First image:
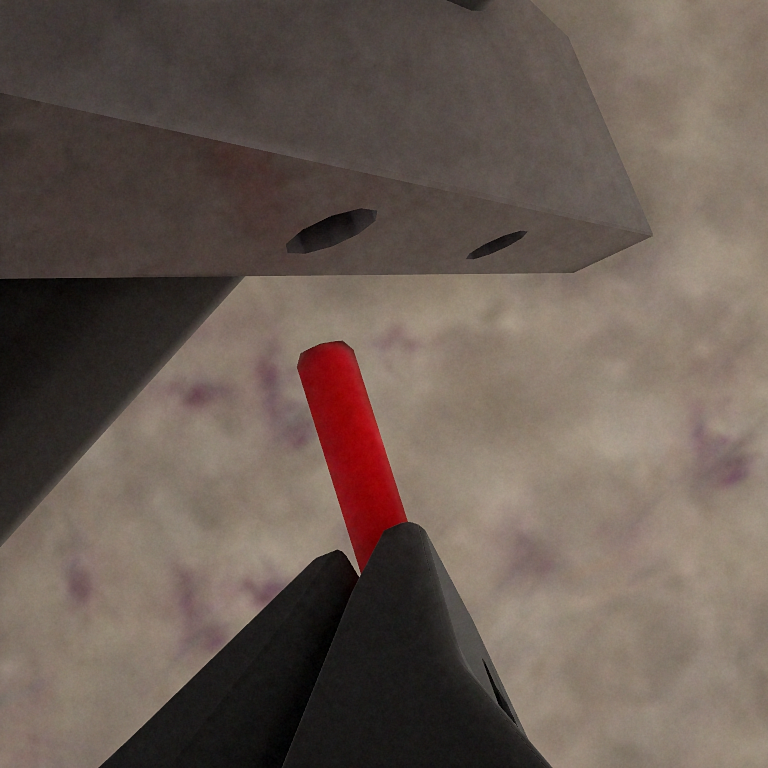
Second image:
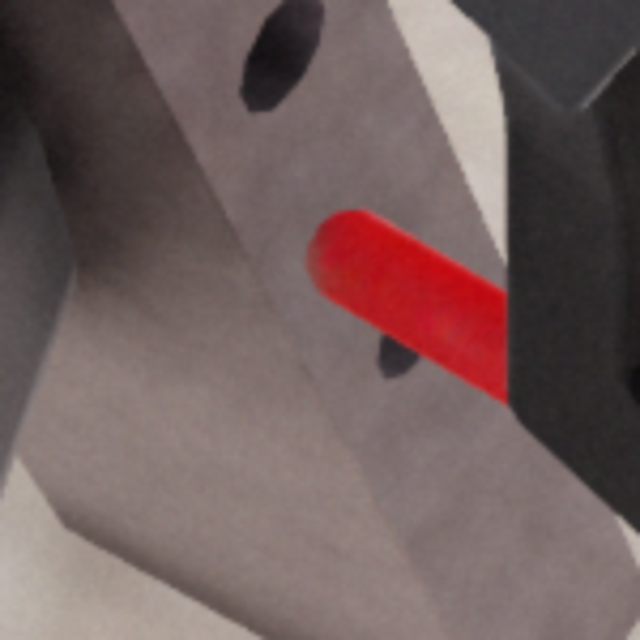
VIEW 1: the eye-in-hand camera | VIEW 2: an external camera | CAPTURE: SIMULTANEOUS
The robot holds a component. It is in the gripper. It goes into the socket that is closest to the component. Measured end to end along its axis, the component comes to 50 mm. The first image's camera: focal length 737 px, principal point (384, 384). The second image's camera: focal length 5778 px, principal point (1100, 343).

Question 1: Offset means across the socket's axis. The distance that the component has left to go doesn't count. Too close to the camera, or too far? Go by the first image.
Too far.
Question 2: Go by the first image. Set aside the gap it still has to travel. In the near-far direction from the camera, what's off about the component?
It's too far from the camera.
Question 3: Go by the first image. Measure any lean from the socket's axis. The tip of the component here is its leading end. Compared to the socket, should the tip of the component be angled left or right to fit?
Left.
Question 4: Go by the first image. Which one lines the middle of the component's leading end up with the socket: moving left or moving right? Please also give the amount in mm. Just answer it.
Right, 5.0 mm
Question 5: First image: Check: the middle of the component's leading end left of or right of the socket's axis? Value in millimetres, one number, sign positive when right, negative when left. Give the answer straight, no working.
-5.0
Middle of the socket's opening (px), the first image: (331, 232)
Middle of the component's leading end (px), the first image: (320, 343)
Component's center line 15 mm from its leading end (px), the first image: (364, 483)
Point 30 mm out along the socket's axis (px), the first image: (453, 539)
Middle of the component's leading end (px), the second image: (322, 239)
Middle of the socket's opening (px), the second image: (282, 50)
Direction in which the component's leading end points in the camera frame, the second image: [-0.82, -0.46, 0.35]
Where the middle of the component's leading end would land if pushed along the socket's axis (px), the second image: (224, 187)
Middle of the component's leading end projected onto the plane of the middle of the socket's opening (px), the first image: (292, 272)
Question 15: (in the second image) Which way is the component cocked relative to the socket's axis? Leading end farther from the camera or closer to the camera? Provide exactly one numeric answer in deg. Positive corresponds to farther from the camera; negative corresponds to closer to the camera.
3.0
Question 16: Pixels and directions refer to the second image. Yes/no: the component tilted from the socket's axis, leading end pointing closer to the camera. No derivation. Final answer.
No
